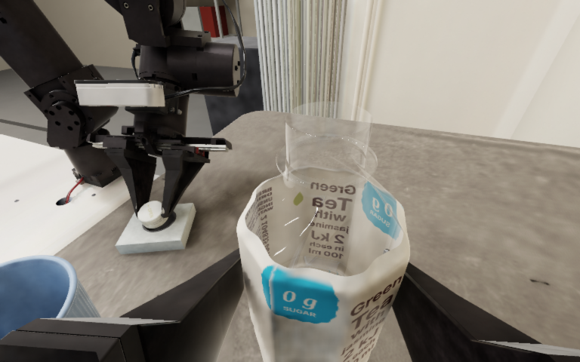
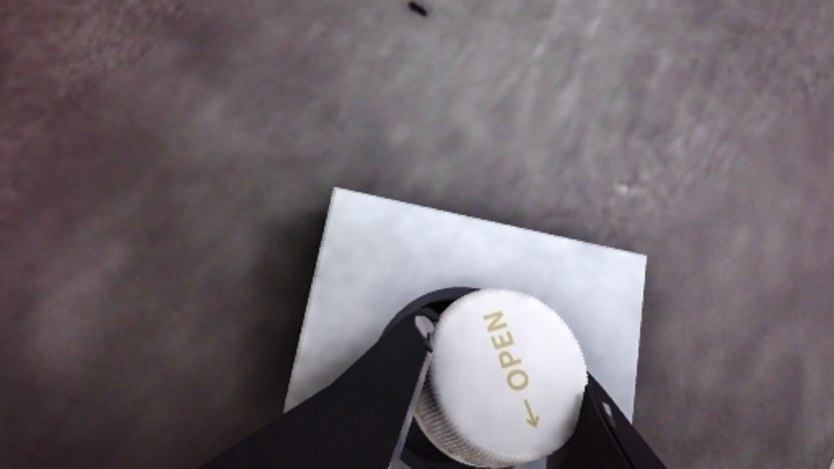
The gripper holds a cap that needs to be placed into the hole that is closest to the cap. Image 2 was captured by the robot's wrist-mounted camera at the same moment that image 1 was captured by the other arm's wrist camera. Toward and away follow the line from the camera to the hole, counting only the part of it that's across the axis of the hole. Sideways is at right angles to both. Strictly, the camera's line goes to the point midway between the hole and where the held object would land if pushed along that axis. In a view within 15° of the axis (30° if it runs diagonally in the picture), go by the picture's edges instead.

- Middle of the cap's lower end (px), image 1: (156, 217)
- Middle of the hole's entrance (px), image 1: (159, 220)
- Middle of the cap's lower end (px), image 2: (481, 384)
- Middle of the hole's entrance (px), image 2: (463, 382)
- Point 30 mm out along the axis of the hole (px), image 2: (511, 394)
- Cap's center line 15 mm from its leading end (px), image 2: (510, 369)
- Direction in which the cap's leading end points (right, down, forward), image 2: [-0.23, 0.41, 0.88]
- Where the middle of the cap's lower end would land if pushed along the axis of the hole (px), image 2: (474, 382)
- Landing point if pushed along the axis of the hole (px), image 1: (157, 220)
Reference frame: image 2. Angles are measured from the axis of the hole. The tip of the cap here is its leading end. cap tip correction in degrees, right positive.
5
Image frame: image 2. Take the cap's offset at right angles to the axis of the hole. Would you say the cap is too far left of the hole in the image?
No
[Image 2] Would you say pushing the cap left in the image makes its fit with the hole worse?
No
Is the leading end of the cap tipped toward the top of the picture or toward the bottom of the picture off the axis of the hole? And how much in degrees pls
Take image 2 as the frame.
Down, 13 degrees
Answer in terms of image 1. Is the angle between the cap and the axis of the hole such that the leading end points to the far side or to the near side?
Far side
